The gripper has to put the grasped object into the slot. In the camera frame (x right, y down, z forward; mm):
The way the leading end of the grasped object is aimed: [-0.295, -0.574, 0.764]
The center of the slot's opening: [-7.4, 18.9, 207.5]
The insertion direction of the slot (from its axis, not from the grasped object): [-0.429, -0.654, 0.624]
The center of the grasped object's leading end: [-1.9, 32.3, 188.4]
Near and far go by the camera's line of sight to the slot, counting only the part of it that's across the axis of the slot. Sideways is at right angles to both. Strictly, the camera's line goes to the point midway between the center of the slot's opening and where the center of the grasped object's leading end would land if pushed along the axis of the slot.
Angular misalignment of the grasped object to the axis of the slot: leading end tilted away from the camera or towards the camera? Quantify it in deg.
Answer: 11° away
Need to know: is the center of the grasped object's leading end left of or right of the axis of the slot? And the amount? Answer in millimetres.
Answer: 3.3 mm left
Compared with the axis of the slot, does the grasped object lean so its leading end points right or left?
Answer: right
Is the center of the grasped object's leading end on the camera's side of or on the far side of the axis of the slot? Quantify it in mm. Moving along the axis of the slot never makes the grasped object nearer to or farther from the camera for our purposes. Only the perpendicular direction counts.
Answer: 5.8 mm to the camera's side
